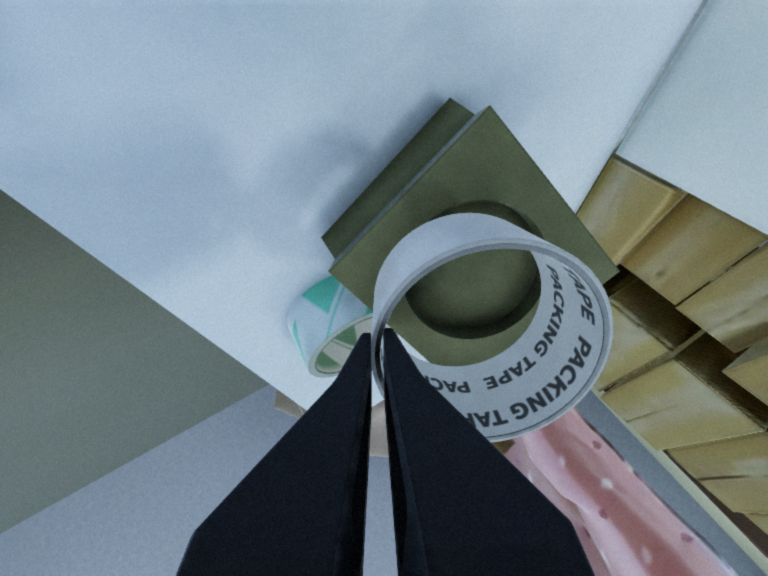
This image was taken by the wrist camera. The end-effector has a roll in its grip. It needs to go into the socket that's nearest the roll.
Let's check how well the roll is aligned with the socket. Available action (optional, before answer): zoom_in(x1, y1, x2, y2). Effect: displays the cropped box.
zoom_in(270, 70, 590, 390)
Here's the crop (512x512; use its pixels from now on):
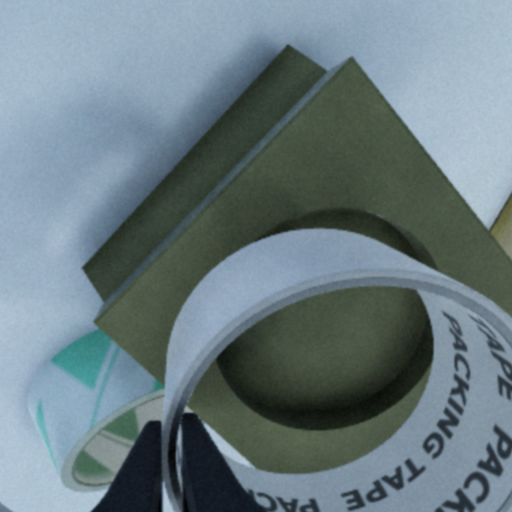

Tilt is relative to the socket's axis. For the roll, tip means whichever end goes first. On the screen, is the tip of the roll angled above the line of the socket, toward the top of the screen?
Yes

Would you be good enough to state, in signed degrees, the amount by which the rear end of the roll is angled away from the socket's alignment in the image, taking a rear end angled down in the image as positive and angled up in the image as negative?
+2.0°

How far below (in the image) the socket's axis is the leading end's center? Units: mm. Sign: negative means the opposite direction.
1.7

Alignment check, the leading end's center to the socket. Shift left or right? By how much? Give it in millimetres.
Right, 16.0 mm
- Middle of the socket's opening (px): x=328, y=328
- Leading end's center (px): x=304, y=368
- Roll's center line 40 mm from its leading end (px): x=343, y=441
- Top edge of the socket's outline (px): x=340, y=208
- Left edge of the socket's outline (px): x=211, y=328
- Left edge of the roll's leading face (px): x=166, y=368
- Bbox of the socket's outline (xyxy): [211, 208, 445, 430]
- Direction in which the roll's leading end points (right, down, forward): [0.00, -0.38, 0.92]
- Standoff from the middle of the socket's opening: 33.6 mm
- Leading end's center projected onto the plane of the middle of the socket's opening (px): x=283, y=332
